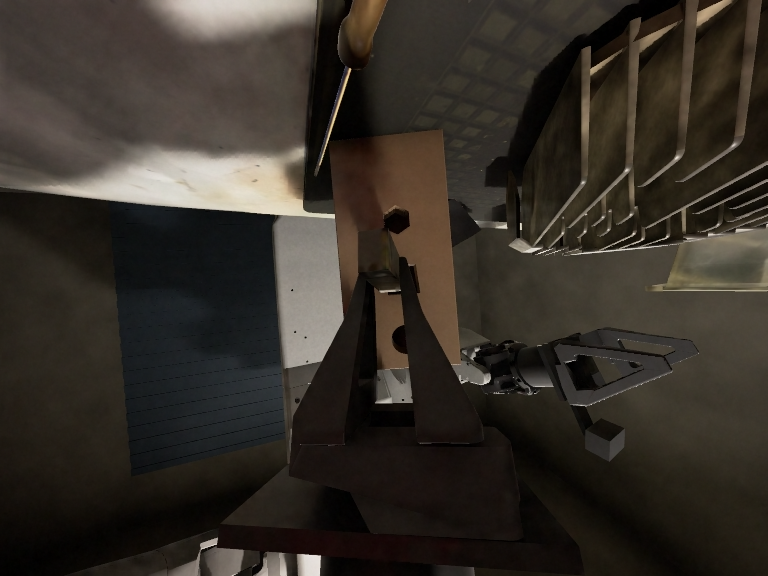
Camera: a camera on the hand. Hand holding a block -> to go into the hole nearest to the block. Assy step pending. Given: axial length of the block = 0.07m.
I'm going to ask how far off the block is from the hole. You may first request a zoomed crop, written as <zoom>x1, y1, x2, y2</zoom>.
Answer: <zoom>340, 230, 450, 340</zoom>
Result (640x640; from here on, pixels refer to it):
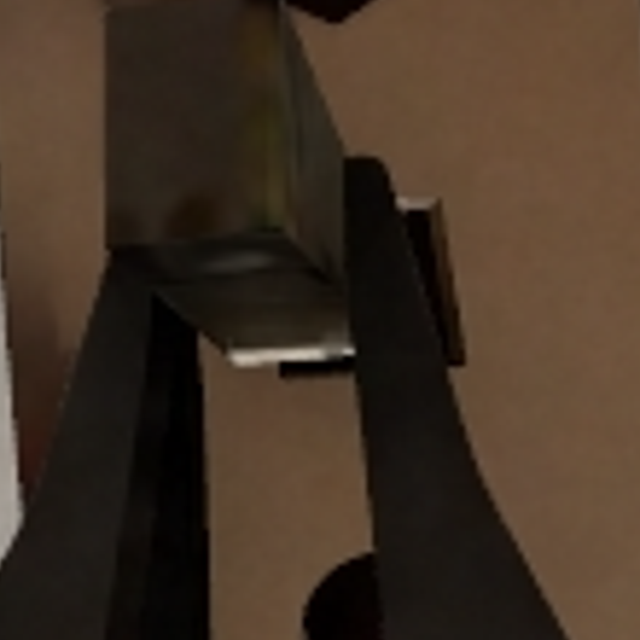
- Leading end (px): (302, 291)
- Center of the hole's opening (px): (357, 289)
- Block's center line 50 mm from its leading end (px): (228, 187)
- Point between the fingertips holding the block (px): (260, 194)
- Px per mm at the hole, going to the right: 8.3
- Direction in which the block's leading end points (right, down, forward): [0.15, 0.14, 0.98]
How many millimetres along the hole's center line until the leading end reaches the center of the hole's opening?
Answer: Unclear when looking along the axis: probably 0 to 7 mm. A look from the side would help.
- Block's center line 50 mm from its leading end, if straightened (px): (301, 279)
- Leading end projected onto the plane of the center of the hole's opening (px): (302, 292)
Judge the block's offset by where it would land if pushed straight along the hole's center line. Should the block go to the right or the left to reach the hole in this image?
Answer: The right
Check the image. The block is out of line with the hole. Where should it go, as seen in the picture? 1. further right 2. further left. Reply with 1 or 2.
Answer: 1
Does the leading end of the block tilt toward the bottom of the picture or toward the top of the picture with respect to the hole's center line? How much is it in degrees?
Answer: Down, 9 deg
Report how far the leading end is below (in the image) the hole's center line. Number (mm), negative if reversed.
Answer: 0.4
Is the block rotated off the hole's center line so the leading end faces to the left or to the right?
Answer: Right
